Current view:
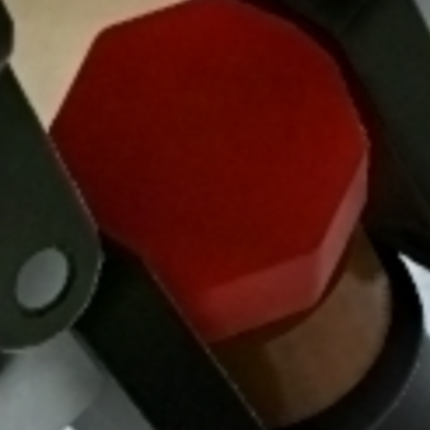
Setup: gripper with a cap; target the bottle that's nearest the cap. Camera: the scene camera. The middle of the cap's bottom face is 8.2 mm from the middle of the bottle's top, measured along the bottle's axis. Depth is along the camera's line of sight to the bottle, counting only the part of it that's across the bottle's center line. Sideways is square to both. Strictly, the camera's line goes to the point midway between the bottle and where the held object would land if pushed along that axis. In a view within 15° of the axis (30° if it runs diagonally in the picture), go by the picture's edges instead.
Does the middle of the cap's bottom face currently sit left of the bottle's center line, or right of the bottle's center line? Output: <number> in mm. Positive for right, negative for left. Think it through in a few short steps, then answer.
Bottom at x=204, y=193, bottle at x=233, y=250
Gap along the axis ≈ 8.2 mm
Pushed straight on, it lands at x=237, y=252
Its miss has a component of 2.5 px right
Scale that way ≈ 12.55 px/mm
Offset = 2.5 / 12.55 = 0.2 mm
Final answer: +0.2

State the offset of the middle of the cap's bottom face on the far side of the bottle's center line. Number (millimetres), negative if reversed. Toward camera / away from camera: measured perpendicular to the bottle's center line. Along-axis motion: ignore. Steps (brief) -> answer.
Bottom at x=204, y=193, bottle at x=233, y=250
Gap along the axis ≈ 8.2 mm
Pushed straight on, it lands at x=237, y=252
Its miss has a component of 4.0 px towards the camera
Scale that way ≈ 9.66 px/mm
Offset = 4.0 / 9.66 = 0.4 mm
Final answer: -0.4

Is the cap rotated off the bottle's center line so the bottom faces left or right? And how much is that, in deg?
left, 8°

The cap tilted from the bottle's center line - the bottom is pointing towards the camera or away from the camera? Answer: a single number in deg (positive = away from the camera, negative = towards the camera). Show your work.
Bottom at x=204, y=193
10 mm back along its center line: x=203, y=152
If it were straight, that would be at x=162, y=119
The difference has a component of 40.7 px towards the camera
At about 9.91 px/mm, that's 40.7 / 9.91 = 4.1 mm
Its tail end leans asin(4.1 / 10) = 24° that way, so its bottom points away from the camera
Final answer: +24
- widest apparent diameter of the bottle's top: 253 px
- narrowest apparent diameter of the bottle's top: 192 px
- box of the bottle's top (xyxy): [112, 146, 354, 356]
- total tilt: 26°
